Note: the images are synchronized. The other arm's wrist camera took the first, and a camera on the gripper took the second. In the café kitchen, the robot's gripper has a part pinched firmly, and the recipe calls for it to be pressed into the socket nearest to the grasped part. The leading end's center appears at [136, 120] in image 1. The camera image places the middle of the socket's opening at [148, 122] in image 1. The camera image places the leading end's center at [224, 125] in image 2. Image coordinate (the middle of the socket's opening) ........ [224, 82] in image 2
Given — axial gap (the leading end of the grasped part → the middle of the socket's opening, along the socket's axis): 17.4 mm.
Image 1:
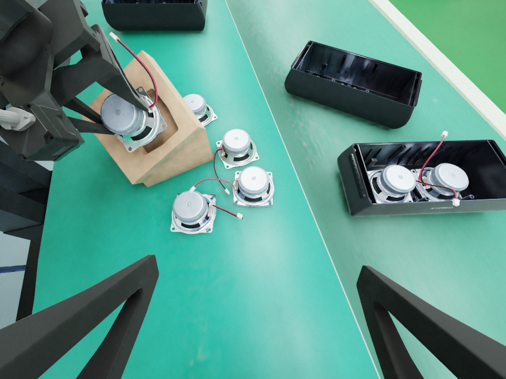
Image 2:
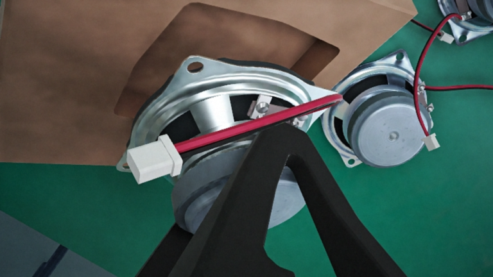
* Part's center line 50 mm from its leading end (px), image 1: [108, 108]
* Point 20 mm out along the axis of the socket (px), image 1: [138, 120]
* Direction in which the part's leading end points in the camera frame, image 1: [0.07, -0.06, 1.00]
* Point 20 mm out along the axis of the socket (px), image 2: [234, 128]
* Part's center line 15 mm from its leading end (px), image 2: [234, 160]
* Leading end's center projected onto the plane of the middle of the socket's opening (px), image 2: [216, 86]
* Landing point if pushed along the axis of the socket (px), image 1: [145, 122]
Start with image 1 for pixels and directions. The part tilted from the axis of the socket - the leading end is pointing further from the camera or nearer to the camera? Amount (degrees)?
Further, 4 degrees
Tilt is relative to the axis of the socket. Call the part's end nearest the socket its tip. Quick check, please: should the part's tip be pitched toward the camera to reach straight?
Yes
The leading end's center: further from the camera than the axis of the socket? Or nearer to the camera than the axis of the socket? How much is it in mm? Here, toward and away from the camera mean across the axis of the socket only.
Further, 3.5 mm
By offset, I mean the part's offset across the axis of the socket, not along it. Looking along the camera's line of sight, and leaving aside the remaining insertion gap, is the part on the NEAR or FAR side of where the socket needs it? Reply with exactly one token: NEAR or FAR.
FAR
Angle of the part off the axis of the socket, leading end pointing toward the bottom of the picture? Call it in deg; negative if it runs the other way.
+6
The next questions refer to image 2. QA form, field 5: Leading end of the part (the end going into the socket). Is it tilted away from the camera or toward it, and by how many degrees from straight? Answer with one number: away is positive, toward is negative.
6°
